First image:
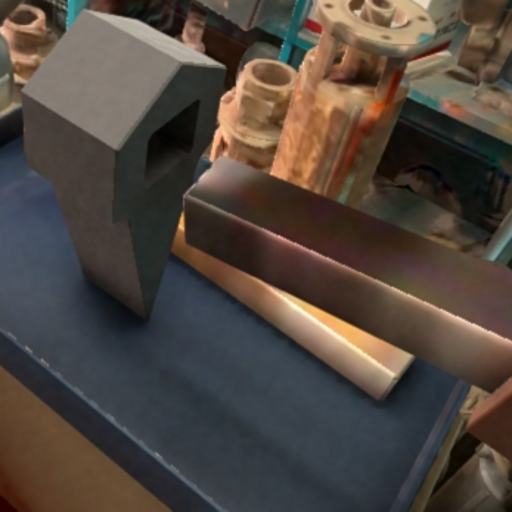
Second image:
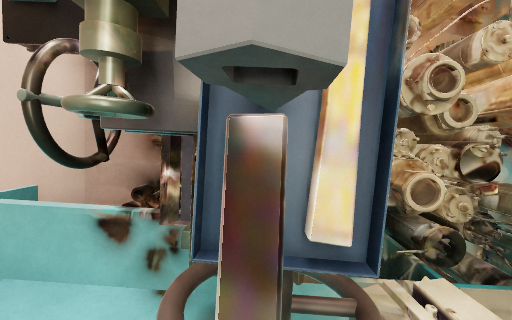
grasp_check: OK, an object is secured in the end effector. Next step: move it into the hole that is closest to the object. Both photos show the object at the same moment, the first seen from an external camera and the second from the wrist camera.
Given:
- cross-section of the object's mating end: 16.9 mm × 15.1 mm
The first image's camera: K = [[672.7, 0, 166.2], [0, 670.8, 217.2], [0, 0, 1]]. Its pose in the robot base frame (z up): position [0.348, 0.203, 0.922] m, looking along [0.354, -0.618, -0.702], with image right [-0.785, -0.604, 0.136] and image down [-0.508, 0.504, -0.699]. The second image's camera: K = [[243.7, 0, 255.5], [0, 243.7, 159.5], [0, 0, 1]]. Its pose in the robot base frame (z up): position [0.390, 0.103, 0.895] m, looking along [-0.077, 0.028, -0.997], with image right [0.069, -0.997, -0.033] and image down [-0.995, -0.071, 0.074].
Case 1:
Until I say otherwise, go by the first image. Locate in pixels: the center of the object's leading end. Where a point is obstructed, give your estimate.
(201, 197)
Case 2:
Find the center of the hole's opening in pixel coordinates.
(171, 144)
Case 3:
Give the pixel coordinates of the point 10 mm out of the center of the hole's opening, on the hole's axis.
(209, 166)
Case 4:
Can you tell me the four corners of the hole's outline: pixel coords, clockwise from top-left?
(148, 136), (201, 96), (192, 151), (143, 192)
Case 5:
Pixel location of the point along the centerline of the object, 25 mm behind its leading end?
(303, 244)
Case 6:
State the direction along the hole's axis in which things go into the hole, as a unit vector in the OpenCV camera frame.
[-0.79, -0.51, 0.35]
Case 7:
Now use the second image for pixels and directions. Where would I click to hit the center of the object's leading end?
(259, 118)
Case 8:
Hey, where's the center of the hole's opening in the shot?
(262, 76)
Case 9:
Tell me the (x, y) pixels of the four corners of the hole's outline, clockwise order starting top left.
(219, 65), (299, 68), (295, 85), (233, 83)
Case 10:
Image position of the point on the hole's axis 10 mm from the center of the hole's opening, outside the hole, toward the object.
(259, 116)
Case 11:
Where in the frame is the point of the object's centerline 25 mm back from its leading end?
(255, 203)
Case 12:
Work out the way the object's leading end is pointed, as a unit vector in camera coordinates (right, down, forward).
[0.05, -1.00, 0.07]
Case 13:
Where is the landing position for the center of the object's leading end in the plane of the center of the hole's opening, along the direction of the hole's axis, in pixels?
(262, 85)
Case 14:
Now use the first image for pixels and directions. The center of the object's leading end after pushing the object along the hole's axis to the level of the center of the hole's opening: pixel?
(166, 176)
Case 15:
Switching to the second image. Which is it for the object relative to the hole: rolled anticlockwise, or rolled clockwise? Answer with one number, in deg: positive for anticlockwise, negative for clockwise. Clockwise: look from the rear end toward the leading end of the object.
2
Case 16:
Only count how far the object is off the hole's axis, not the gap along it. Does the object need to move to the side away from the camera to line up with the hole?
No
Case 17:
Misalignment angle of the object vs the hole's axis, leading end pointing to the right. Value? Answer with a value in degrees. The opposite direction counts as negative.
-1
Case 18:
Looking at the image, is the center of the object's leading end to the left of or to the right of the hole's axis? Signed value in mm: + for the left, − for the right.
-0.2
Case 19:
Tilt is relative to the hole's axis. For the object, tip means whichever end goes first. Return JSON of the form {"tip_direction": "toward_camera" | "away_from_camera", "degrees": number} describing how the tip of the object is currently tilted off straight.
{"tip_direction": "away_from_camera", "degrees": 8}
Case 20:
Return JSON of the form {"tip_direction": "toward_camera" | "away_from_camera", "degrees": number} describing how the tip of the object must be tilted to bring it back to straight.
{"tip_direction": "toward_camera", "degrees": 8}
